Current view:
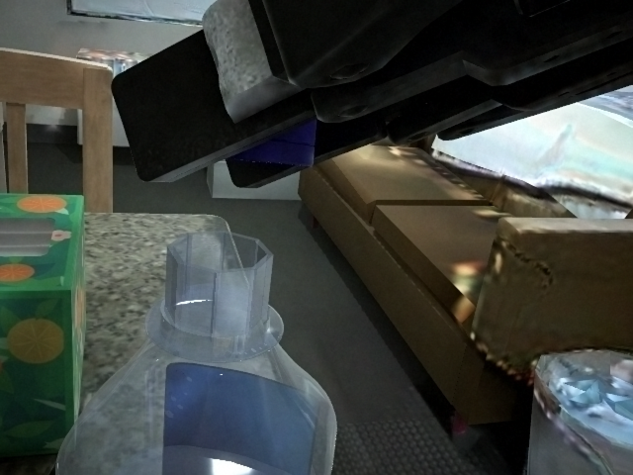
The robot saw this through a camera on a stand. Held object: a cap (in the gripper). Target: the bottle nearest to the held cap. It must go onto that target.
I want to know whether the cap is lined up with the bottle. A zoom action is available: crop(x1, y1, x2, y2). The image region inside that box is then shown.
crop(40, 120, 340, 420)
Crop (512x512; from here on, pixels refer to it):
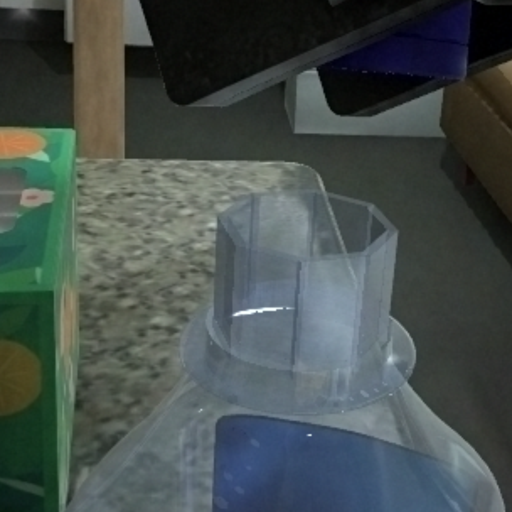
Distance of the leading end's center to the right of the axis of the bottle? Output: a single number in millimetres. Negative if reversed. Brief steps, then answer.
Leading end at (346, 69), bottle at (309, 222)
Gap along the axis ≈ 22.7 mm
Pushed straight on, it lands at (333, 237)
Its miss has a component of 25.1 px to the right
Scale that way ≈ 7.65 px/mm
Offset = 25.1 / 7.65 = 3.3 mm
So: 3.3
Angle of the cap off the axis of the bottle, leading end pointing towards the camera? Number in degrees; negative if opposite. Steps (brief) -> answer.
If it were straight, the cap would be seen about 73° from end-on
It's seen about 90° from end-on
Its top leans 90 - 73 = 17° further from the camera, so its leading end points nearer to the camera
So: 17
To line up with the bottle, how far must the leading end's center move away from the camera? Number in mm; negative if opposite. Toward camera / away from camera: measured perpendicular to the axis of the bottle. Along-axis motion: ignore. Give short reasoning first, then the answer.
Leading end at (346, 69), bottle at (309, 222)
Gap along the axis ≈ 22.7 mm
Pushed straight on, it lands at (333, 237)
Its miss has a component of 12.8 px nearer to the camera
Scale that way ≈ 3.19 px/mm
Offset = 12.8 / 3.19 = 4.0 mm
So: 4.0
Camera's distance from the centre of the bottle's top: 15.1 cm
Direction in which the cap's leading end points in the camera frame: [-0.09, 0.99, 0.10]
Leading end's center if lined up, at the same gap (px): (320, 57)
